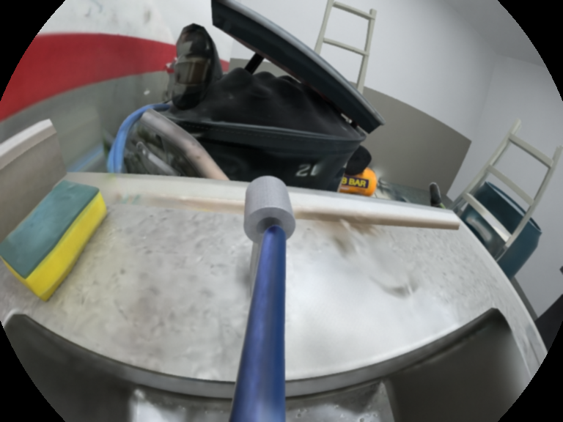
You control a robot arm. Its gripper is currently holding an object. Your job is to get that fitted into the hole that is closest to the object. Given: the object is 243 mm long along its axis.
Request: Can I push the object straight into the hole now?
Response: Not yet. Swing the object's rear end 8.0° right and 3.4° to the far side, pivoting on its leading end. Move the object 2 mm left. Then push it straight in.
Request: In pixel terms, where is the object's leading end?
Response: (275, 229)
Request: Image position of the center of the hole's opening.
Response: (269, 227)
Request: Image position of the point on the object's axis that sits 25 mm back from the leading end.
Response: (271, 273)
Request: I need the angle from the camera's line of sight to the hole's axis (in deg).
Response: 41.7°
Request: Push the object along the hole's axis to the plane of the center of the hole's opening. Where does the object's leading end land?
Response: (275, 227)
